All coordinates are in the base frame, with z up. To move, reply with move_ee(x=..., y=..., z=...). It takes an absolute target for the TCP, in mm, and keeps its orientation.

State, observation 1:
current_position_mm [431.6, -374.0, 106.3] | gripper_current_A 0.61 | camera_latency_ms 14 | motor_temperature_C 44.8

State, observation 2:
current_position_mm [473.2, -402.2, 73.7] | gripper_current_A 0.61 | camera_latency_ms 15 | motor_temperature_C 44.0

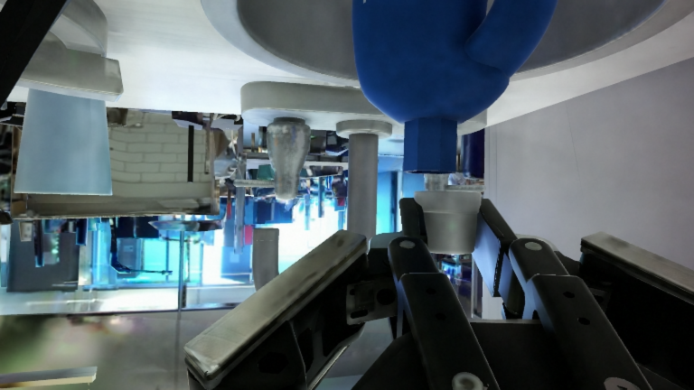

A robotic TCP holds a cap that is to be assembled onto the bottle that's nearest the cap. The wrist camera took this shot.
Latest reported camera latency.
15 ms
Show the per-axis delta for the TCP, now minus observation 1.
[41.6, -28.2, -32.6]
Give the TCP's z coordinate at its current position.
73.7 mm
